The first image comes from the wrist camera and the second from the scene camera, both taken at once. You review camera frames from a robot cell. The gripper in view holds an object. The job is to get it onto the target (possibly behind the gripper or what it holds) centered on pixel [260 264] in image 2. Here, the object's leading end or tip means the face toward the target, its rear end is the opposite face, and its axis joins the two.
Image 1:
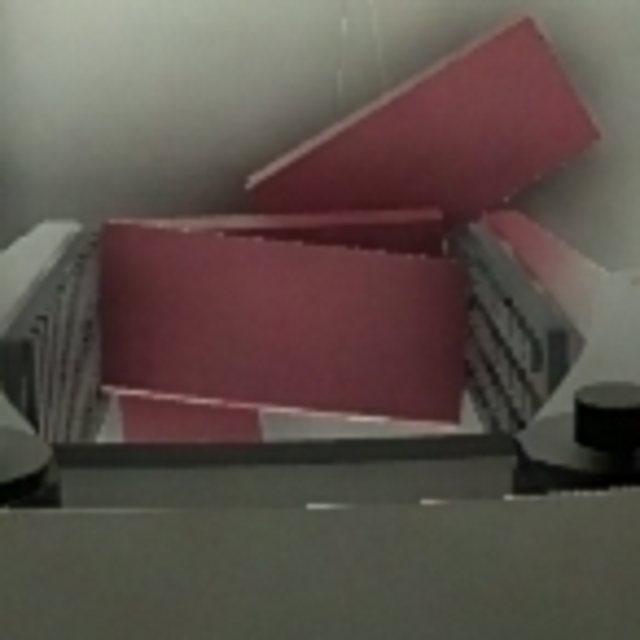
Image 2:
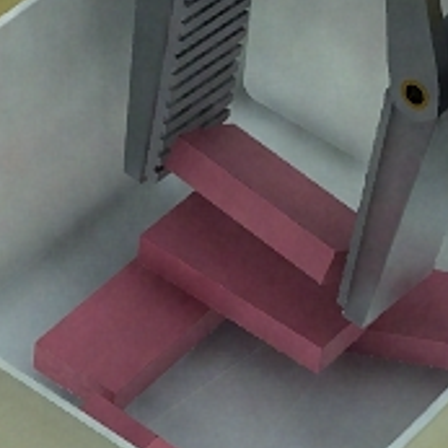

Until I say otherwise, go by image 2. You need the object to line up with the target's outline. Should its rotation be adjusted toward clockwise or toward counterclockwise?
It should be adjusted toward counterclockwise.
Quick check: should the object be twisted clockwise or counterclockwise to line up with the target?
counterclockwise
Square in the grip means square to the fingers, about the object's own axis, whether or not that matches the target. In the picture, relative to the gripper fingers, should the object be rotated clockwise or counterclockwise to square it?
It should be rotated counterclockwise.
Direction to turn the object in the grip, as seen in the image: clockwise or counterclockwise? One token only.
counterclockwise
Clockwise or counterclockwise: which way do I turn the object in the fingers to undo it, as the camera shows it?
counterclockwise
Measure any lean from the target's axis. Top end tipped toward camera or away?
away
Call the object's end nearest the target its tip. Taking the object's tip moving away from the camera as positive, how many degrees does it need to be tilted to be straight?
21.1°
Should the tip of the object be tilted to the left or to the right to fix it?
The tip should be tilted to the right.
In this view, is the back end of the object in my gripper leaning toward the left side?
No
